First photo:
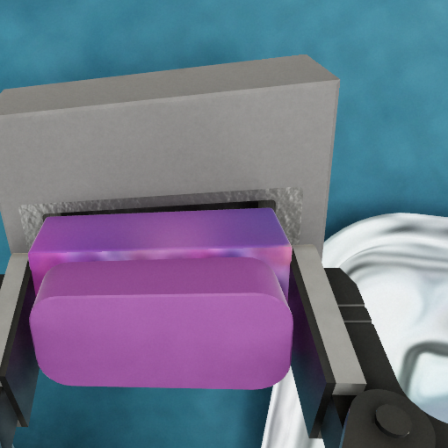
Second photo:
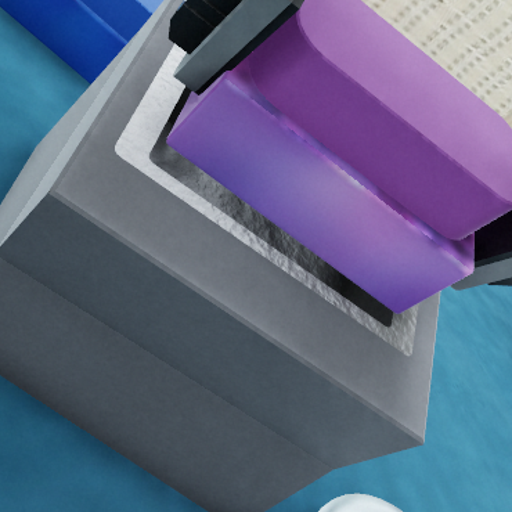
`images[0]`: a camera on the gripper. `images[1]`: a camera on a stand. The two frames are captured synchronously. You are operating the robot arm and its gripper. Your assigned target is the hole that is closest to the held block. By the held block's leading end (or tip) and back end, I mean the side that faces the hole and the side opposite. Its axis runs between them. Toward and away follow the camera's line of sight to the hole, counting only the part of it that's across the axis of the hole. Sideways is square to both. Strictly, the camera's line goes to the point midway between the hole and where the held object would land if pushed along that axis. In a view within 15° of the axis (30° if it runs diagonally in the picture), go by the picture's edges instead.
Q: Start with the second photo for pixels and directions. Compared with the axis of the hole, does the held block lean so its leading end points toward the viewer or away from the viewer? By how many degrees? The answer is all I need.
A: Toward, 4°
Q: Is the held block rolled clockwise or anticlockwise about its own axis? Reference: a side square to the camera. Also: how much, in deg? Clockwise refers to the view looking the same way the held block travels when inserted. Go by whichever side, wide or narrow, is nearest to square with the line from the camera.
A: Anticlockwise, 23°
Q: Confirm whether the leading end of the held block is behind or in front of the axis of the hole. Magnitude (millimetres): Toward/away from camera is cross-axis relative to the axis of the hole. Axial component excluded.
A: 0 mm
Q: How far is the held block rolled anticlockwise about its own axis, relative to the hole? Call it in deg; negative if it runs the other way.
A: -1
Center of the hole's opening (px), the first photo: (157, 255)
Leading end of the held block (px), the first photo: (157, 259)
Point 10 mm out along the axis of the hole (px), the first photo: (158, 277)
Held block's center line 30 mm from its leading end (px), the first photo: (158, 326)
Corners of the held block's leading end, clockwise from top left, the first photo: (45, 215), (273, 205), (268, 303), (58, 304)
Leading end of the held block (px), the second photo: (299, 185)
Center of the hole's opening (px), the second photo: (292, 192)
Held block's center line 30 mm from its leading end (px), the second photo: (399, 107)
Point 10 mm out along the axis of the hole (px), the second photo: (321, 171)
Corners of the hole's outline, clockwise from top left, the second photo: (199, 59), (408, 218), (390, 331), (146, 158)
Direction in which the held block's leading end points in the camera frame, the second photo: [-0.57, 0.53, 0.63]
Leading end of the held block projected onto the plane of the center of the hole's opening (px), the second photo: (292, 190)
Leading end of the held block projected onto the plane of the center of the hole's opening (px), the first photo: (156, 254)
